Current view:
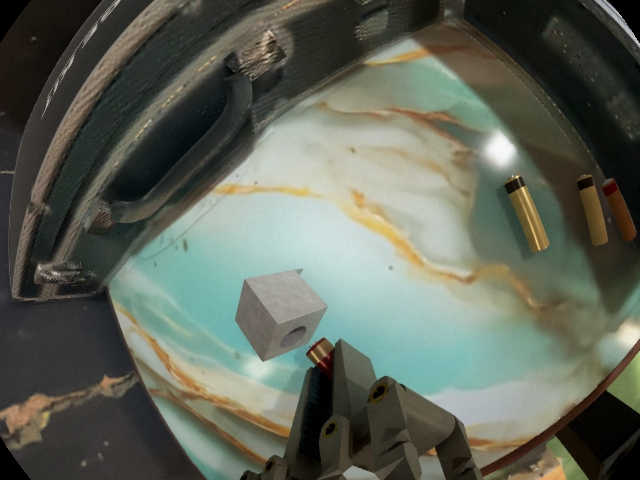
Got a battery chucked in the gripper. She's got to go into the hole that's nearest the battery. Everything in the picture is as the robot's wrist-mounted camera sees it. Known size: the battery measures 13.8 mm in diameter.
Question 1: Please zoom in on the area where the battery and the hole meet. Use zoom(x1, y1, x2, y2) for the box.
zoom(250, 280, 350, 380)
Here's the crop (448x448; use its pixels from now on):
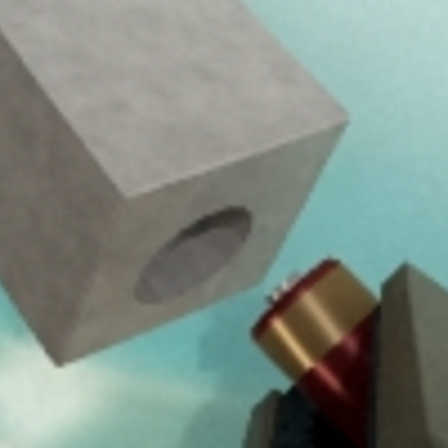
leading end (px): [281, 285]
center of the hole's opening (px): [194, 257]
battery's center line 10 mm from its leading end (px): [341, 346]
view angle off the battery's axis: 84 degrees
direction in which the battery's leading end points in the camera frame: [-0.69, -0.63, 0.35]
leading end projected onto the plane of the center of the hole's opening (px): [230, 226]
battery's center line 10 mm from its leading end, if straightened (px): [336, 347]
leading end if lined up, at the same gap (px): [244, 317]

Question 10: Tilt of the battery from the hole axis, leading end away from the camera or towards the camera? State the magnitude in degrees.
13 degrees towards

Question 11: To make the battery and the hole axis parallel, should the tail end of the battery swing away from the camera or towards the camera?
towards
